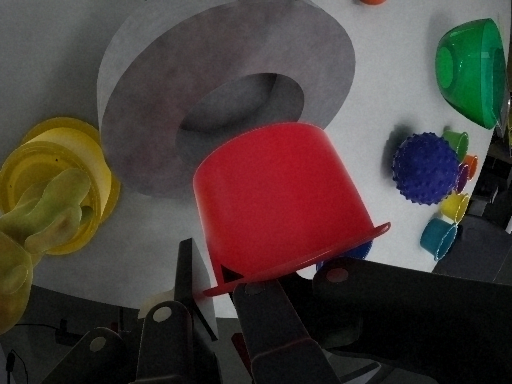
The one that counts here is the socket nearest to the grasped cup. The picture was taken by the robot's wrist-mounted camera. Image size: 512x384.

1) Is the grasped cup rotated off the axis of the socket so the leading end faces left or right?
Right
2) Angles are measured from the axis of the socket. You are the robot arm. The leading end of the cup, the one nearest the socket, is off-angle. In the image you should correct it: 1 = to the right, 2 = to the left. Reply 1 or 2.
2
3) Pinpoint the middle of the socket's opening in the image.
(243, 128)
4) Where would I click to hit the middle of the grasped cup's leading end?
(261, 162)
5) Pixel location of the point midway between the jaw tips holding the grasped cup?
(212, 253)
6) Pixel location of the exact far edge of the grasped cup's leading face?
(272, 182)
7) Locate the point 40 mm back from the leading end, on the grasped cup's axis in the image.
(296, 258)
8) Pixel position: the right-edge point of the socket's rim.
(304, 97)
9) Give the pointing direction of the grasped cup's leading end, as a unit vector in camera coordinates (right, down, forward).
[-0.31, -0.89, 0.32]
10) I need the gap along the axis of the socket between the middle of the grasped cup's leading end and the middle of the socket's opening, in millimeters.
18.1 mm
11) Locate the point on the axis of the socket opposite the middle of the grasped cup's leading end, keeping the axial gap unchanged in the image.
(261, 161)
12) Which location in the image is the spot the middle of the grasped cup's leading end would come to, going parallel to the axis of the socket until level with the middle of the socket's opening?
(243, 129)
